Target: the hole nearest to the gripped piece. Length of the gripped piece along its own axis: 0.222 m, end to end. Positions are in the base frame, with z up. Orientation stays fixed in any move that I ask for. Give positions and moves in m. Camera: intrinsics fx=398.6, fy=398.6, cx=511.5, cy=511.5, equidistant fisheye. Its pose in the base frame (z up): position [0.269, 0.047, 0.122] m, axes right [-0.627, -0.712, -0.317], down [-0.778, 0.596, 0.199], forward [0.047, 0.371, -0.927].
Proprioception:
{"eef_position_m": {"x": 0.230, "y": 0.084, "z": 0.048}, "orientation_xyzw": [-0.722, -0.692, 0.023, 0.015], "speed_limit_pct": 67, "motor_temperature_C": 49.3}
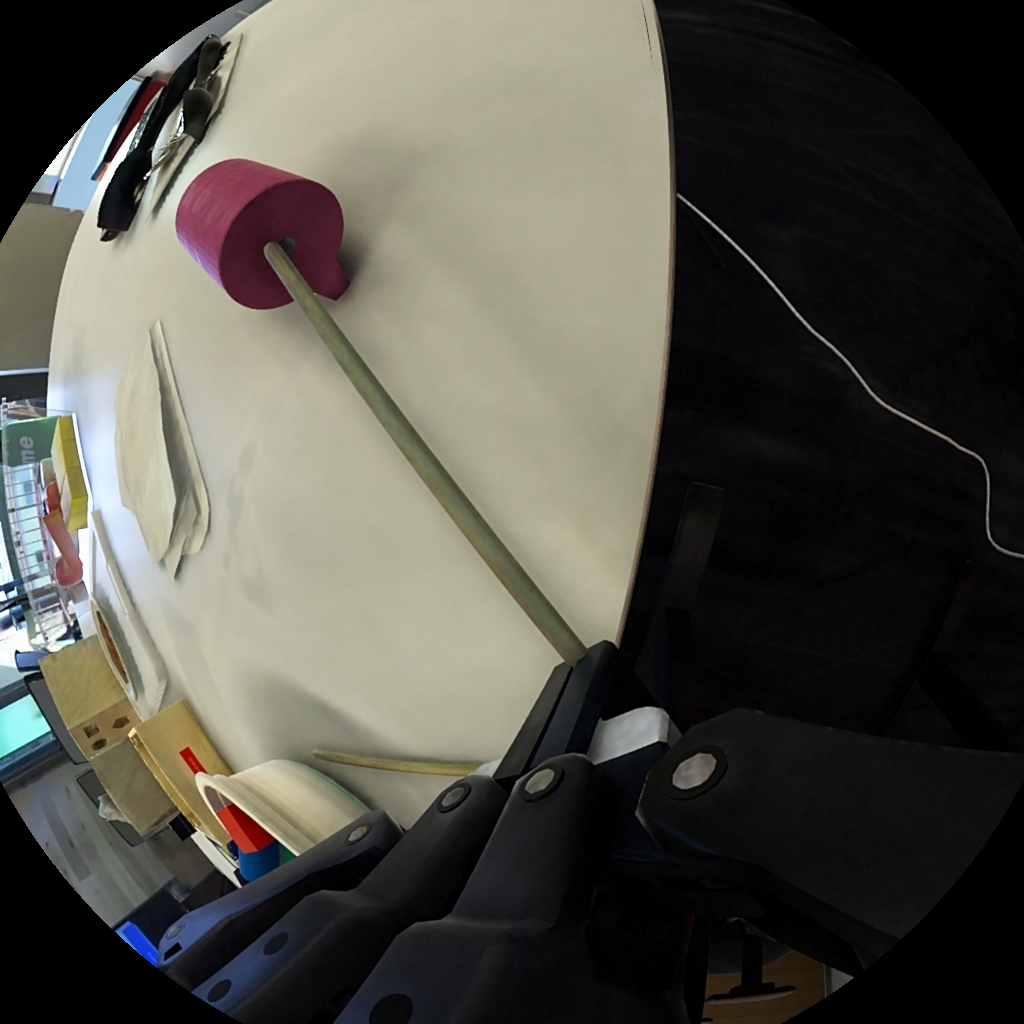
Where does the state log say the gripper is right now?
{"x": 0.230, "y": 0.084, "z": 0.048}
